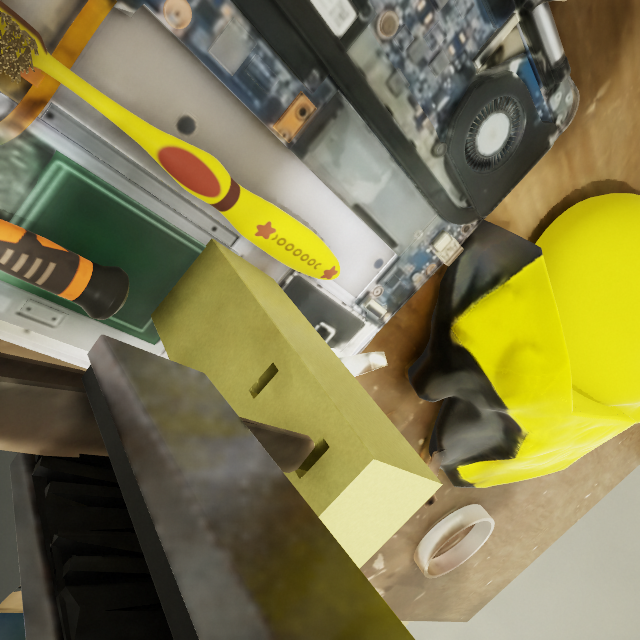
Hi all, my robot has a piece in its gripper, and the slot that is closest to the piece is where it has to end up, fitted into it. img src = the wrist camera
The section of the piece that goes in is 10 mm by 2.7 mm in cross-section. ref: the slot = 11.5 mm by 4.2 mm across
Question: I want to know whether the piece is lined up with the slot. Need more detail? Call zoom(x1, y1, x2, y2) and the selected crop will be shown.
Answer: zoom(240, 400, 340, 500)
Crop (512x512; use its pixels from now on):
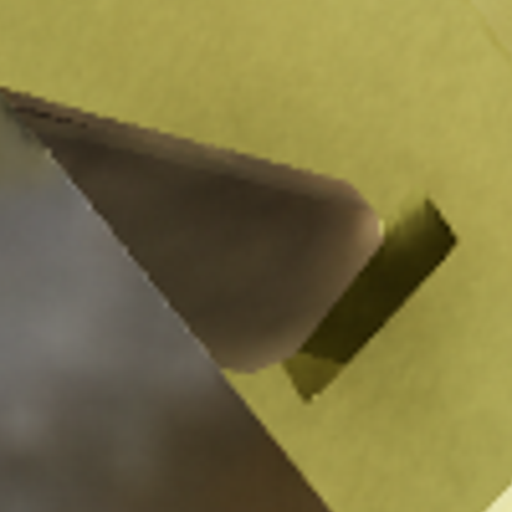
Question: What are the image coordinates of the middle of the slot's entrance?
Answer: (363,294)
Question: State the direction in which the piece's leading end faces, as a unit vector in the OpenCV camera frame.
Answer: [0.52, 0.31, 0.80]
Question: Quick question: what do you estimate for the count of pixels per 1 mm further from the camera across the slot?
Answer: 15.7
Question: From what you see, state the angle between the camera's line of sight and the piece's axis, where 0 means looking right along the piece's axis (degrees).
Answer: 33.4 deg
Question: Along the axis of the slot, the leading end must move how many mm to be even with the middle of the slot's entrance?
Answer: 3.7 mm
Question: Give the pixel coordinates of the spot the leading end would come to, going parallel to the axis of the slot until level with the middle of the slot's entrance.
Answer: (372,297)
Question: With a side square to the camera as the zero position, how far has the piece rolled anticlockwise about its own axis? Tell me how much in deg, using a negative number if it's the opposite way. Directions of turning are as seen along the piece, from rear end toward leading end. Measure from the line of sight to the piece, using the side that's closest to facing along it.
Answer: -33.9
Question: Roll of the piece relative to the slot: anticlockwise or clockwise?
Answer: anticlockwise
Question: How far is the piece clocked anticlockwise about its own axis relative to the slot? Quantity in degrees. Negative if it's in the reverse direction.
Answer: 5.1
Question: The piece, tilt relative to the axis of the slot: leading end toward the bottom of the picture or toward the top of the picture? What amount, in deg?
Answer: up, 4.0 deg
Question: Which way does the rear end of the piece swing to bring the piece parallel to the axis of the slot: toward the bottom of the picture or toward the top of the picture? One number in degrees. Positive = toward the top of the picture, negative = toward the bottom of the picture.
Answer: 4.0
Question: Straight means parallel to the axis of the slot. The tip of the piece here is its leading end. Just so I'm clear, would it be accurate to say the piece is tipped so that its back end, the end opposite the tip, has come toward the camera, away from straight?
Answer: Yes
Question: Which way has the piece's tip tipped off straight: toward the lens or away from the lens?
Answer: Away from the lens, by 7.2°.
